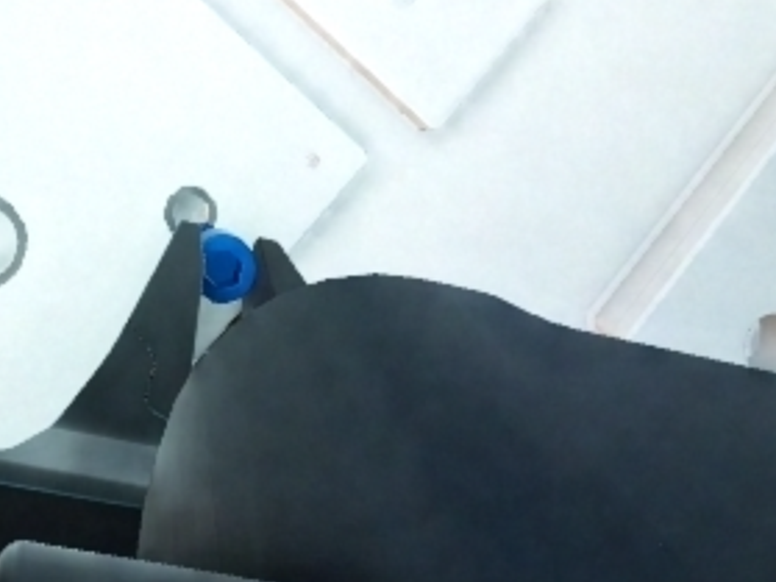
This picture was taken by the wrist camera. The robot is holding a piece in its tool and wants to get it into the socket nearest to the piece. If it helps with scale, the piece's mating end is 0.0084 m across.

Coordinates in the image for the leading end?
x=202, y=241
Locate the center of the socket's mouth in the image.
x=190, y=213
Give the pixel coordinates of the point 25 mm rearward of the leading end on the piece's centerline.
x=221, y=263
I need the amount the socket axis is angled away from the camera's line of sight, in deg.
12 degrees
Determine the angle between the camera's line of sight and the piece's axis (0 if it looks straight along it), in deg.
13 degrees
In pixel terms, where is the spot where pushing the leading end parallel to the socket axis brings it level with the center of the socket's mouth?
x=200, y=237
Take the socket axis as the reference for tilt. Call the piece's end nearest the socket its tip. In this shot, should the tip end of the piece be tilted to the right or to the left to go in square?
It should be tilted to the right.
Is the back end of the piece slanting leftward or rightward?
It slants rightward.
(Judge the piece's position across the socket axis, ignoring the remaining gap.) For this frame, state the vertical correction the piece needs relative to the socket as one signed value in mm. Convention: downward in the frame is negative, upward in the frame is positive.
+5.4 mm
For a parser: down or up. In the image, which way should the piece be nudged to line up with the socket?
up
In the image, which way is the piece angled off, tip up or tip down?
Tip down
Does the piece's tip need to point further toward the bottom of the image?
No
